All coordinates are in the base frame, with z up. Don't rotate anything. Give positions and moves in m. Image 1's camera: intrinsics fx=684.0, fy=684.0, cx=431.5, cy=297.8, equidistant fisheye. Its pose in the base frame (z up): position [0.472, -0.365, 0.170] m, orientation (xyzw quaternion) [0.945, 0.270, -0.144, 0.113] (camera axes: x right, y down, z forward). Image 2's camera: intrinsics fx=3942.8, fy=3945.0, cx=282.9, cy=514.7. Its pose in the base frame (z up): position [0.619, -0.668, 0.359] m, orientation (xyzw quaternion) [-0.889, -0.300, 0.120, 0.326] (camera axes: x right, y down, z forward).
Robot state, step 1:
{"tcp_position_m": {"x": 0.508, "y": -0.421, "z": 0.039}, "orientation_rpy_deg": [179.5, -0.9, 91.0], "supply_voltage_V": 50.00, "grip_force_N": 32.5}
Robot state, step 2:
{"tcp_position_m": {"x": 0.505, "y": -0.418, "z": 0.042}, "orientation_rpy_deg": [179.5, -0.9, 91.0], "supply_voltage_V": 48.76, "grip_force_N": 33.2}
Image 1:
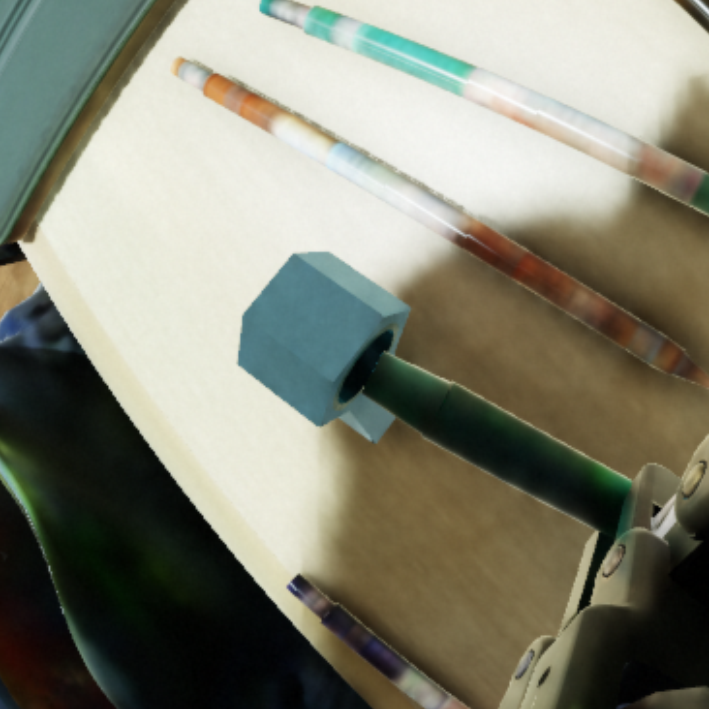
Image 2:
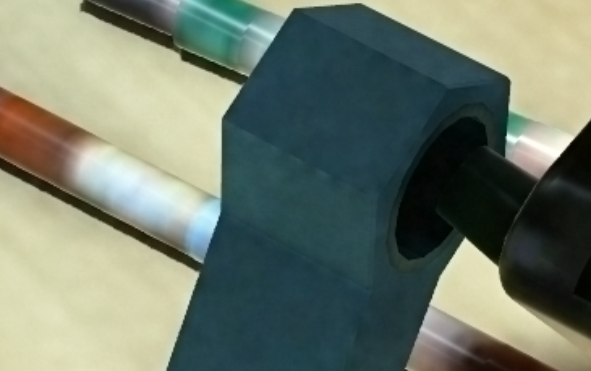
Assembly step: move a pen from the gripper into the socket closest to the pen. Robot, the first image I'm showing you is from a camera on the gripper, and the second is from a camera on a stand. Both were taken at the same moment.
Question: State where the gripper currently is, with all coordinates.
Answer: {"x": 0.505, "y": -0.418, "z": 0.042}
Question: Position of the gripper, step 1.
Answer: {"x": 0.508, "y": -0.421, "z": 0.039}
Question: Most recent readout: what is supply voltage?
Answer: 48.76 V
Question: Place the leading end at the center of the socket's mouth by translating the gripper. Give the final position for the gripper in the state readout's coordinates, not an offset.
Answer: {"x": 0.503, "y": -0.419, "z": 0.040}
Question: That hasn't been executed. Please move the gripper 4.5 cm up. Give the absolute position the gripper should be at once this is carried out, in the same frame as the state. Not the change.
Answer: {"x": 0.505, "y": -0.418, "z": 0.087}
